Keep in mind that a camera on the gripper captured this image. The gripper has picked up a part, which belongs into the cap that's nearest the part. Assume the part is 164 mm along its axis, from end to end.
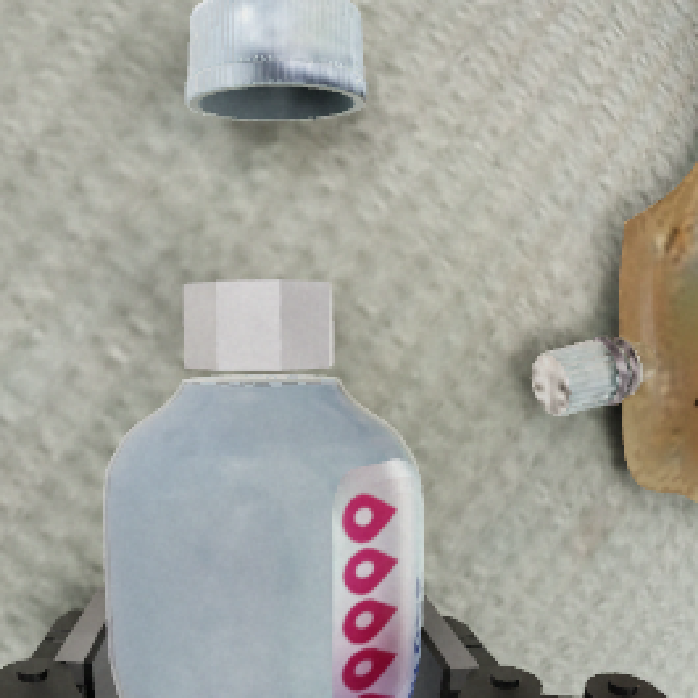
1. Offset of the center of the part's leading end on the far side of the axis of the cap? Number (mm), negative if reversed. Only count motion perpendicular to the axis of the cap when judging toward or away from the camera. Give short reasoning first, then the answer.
Leading end at (259, 283), cap at (276, 103)
Gap along the axis ≈ 31.3 mm
Pushed straight in, it lands at (259, 98)
Its miss has a component of 5.1 px toward the camera
Scale that way ≈ 1.26 px/mm
Offset = 5.1 / 1.26 = 4.0 mm
Answer: -4.0

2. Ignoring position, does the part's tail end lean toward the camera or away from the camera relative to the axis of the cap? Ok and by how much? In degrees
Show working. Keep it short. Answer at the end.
Leading end at (259, 283)
50 mm back along its center line: (261, 572)
If it were straight, that would be at (261, 567)
The difference has a component of 6.1 px toward the camera
At about 2.15 px/mm, that's 6.1 / 2.15 = 2.8 mm
Its tail end leans asin(2.8 / 50) = 3° that way, so its leading end points away from the camera
Answer: Toward, 3°
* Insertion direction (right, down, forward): [0.00, -0.97, -0.26]
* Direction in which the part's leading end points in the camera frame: [0.00, -0.98, -0.20]
